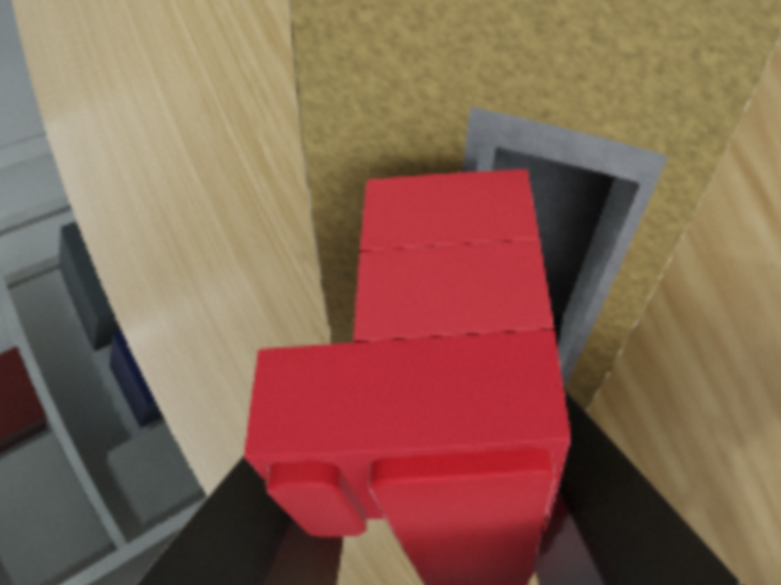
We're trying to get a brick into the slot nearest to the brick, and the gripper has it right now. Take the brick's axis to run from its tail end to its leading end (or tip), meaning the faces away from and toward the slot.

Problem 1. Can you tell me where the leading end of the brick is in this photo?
(458, 316)
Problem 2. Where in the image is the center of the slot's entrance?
(523, 300)
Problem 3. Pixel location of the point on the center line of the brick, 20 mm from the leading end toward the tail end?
(467, 462)
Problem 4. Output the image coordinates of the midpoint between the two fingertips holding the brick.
(447, 398)
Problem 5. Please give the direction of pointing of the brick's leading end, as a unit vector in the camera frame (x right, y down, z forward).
[-0.07, -0.83, 0.55]
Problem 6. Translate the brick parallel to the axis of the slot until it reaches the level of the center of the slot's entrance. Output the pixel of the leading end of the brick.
(471, 273)
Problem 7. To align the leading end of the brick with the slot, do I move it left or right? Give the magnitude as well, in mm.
8 mm right
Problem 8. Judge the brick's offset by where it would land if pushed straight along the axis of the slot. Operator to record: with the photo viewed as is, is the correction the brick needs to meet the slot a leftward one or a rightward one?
Rightward
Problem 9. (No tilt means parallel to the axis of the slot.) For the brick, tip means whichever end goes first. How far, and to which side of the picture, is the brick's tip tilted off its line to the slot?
16° to the left
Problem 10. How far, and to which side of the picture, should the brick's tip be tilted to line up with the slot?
16° to the right
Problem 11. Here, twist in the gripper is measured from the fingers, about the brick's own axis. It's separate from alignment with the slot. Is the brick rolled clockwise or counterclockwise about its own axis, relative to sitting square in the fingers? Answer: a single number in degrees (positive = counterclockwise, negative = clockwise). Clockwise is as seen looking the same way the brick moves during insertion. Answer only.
4
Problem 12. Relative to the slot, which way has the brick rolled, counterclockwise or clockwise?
Counterclockwise
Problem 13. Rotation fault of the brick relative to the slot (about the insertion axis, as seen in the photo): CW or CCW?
CCW
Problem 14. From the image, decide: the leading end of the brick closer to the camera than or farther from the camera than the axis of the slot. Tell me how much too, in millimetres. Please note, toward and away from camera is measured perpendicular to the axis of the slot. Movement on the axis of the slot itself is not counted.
3 mm closer
